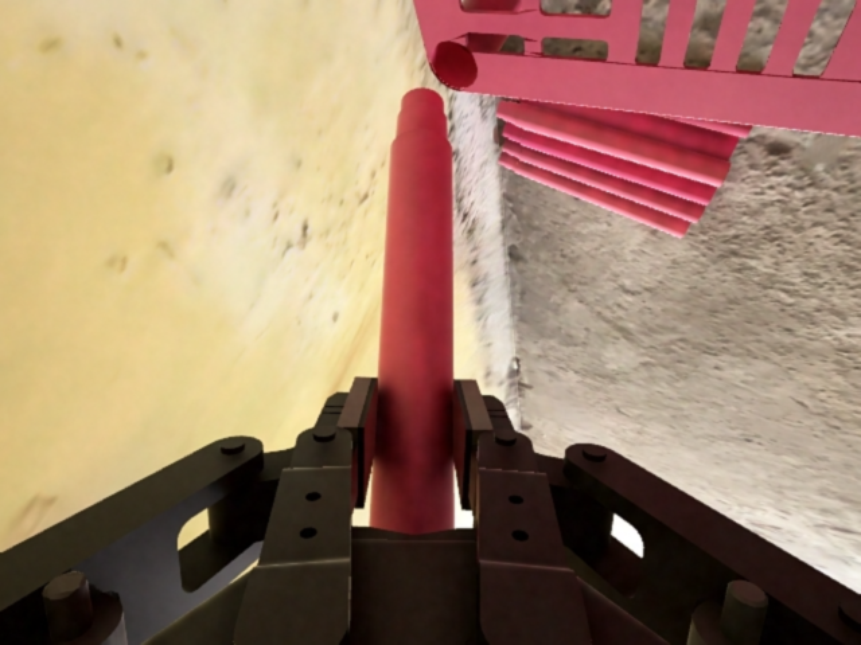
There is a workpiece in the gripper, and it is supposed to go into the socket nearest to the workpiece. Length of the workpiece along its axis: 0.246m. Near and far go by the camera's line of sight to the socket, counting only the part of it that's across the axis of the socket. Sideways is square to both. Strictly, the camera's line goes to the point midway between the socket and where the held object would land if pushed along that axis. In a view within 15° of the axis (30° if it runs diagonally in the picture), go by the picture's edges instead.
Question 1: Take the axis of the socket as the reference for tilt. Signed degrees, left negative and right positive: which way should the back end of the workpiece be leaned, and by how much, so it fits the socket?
-23.4°
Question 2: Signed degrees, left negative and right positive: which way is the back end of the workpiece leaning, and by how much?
+23.4°
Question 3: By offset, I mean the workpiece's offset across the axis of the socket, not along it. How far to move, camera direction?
6.7 mm toward the camera.
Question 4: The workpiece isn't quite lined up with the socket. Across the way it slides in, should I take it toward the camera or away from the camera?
toward
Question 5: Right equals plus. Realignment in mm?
1.5 mm
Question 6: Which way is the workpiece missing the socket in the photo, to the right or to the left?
It's missing it to the left.
